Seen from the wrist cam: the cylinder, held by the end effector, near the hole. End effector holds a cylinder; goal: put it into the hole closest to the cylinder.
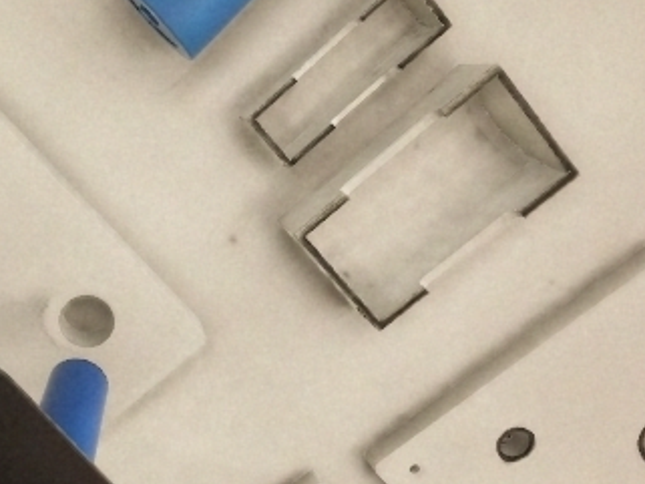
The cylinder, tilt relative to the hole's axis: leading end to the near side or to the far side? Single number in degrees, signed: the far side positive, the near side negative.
-6.7
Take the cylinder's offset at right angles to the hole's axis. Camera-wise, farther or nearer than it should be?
Farther
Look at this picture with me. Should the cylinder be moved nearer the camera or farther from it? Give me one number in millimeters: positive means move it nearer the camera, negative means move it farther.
+6 mm
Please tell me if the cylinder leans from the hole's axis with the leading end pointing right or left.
right
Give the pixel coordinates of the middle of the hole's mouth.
(86, 321)
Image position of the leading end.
(78, 384)
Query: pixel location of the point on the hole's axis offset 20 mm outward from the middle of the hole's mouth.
(83, 346)
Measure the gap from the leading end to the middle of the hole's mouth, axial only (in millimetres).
31
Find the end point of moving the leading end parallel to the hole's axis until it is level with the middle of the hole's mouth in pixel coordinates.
(83, 341)
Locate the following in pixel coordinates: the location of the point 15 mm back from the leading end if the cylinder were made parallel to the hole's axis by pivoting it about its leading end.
(75, 410)
